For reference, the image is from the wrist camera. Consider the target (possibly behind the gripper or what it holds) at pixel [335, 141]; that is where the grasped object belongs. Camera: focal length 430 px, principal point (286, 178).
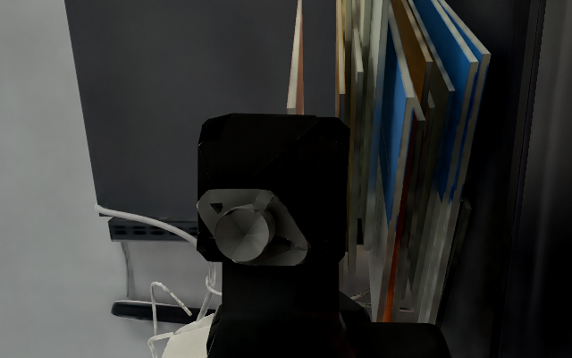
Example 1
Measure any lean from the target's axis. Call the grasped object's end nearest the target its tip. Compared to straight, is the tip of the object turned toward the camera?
No
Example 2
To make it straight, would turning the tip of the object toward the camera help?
Yes
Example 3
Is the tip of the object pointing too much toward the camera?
No
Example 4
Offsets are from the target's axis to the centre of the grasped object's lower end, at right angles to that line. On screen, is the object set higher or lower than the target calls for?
lower
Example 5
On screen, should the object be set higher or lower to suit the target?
higher
